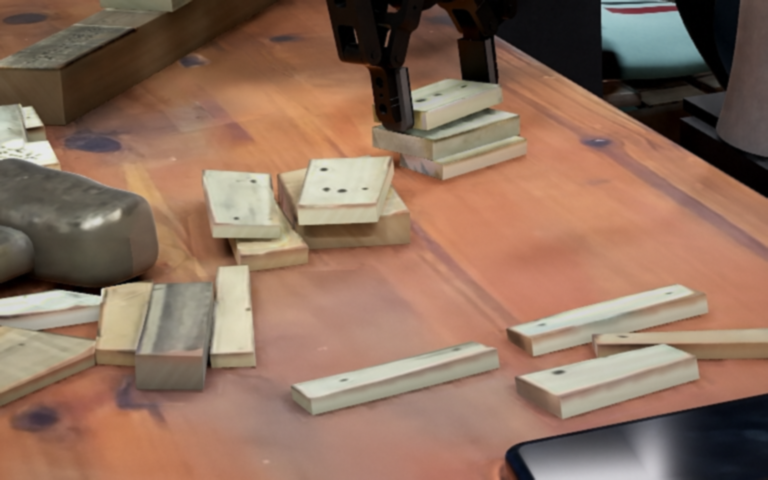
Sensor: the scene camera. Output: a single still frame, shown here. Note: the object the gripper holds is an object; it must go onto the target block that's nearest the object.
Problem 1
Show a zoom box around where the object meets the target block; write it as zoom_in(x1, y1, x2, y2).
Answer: zoom_in(290, 10, 600, 320)
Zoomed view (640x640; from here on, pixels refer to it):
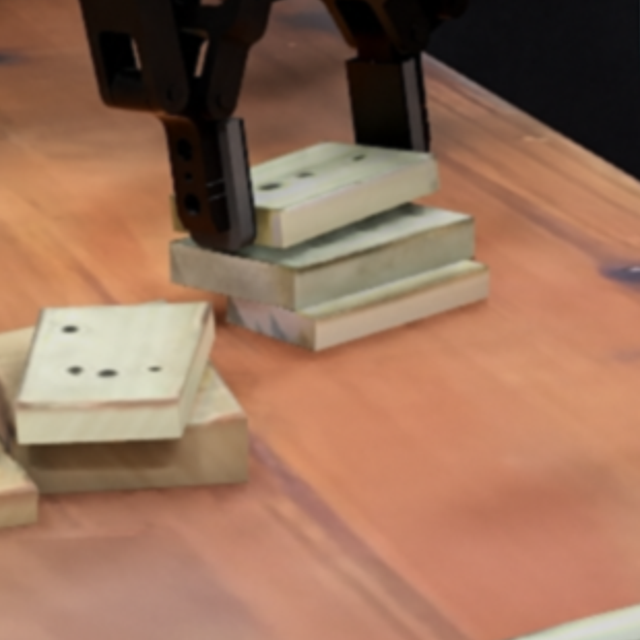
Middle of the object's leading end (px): (306, 211)
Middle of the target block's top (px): (322, 228)
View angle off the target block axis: 73°
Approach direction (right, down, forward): [0.06, 0.94, 0.35]
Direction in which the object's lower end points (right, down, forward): [0.13, 0.94, 0.31]
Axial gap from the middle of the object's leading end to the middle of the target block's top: 2.5 mm
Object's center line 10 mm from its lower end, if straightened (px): (304, 178)
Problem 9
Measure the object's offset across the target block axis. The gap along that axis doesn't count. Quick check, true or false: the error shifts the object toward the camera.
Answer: False
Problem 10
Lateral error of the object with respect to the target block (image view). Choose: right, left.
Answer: Left
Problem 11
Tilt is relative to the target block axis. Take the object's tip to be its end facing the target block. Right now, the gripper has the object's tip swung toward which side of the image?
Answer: Right
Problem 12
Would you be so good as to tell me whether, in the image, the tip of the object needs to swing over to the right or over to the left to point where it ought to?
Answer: It needs to swing 4° over to the left.
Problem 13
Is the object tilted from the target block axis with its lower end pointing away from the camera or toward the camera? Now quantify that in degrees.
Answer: Toward, 2°
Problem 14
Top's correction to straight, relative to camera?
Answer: 2° toward the camera.
